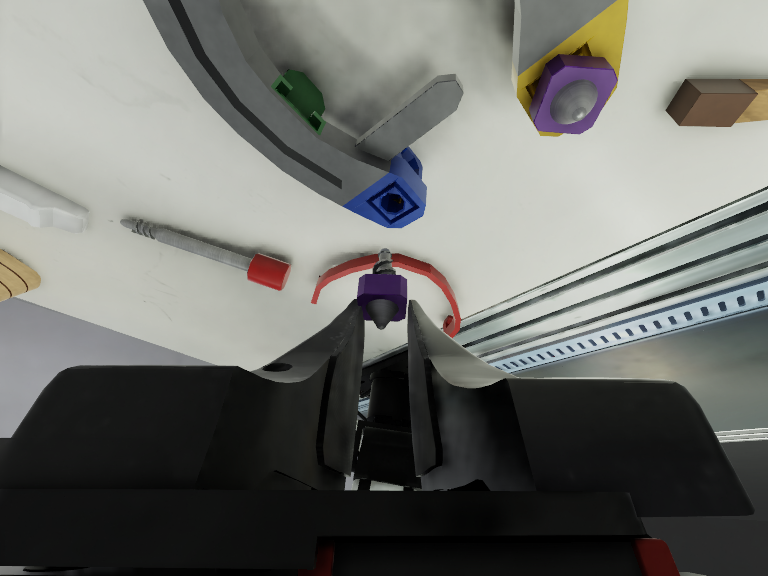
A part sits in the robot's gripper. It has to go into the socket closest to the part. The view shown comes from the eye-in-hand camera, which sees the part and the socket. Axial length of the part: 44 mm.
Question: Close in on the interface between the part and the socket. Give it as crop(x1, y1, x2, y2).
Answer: crop(320, 180, 480, 340)
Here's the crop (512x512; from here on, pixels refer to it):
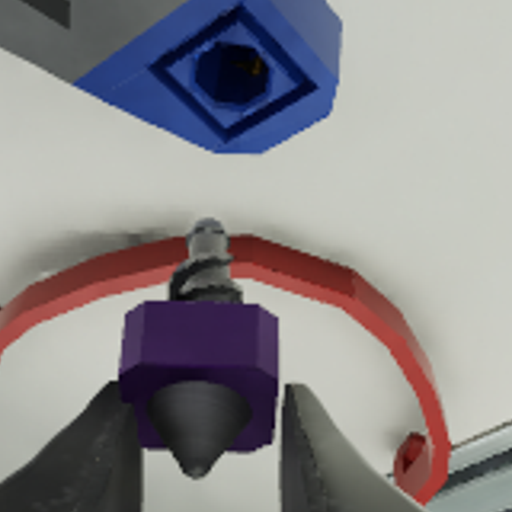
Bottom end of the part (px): (208, 228)
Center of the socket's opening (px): (231, 77)
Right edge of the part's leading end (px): (228, 230)
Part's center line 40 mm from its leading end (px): (196, 449)
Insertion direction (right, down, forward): [0.12, -0.79, 0.60]
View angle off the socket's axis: 39 deg
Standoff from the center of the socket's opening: 25 mm
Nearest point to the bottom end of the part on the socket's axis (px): (213, 186)
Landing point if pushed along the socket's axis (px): (225, 121)
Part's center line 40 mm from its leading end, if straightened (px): (173, 448)
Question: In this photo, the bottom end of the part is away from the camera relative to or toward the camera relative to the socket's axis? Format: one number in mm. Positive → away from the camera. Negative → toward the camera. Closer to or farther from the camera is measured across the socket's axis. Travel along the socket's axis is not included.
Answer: +9
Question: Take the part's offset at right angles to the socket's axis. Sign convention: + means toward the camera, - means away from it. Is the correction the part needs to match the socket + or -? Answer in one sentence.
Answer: The correction is +.
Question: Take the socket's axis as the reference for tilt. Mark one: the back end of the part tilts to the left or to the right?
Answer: right
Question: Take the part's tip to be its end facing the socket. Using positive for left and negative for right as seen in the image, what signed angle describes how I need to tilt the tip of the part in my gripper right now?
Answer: -4°
